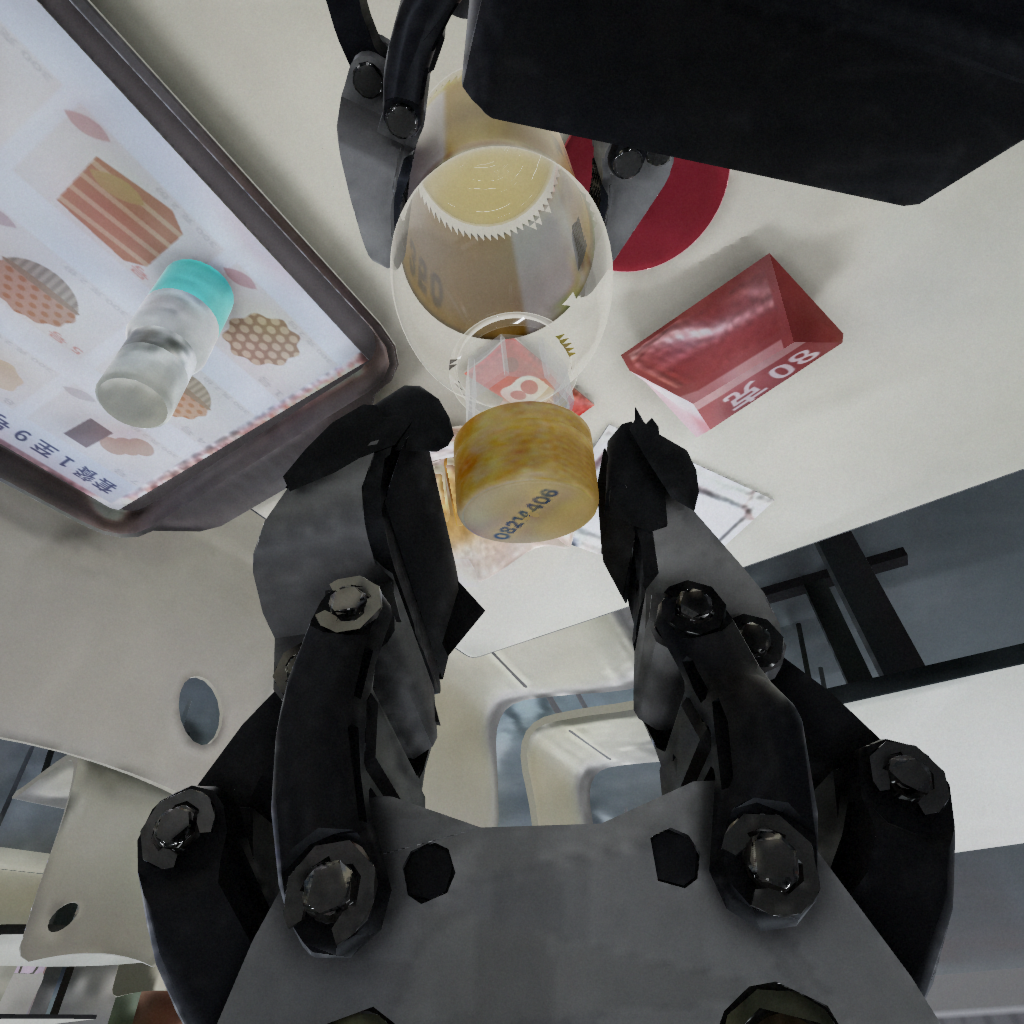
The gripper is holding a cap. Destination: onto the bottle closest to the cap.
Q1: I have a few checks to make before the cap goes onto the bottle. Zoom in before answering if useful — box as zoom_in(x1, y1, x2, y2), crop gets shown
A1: zoom_in(390, 300, 650, 560)
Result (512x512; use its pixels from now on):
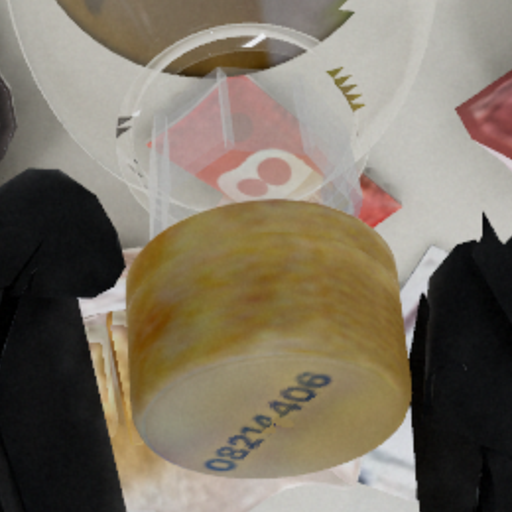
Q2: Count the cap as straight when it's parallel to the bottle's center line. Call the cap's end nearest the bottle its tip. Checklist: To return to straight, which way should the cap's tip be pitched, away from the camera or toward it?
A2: The tip should be pitched 13° away from the camera.
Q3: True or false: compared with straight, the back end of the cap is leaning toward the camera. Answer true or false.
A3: false
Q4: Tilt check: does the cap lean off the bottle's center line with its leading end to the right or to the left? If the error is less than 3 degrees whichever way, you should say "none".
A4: none
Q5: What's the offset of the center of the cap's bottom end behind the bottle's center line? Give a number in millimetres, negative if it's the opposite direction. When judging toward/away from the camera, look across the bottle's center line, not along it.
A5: +3.1
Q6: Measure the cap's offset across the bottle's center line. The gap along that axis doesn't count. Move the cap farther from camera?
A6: No
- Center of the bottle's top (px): (256, 226)
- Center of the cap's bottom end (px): (260, 283)
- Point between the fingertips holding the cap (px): (263, 310)
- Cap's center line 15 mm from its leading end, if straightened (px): (272, 383)
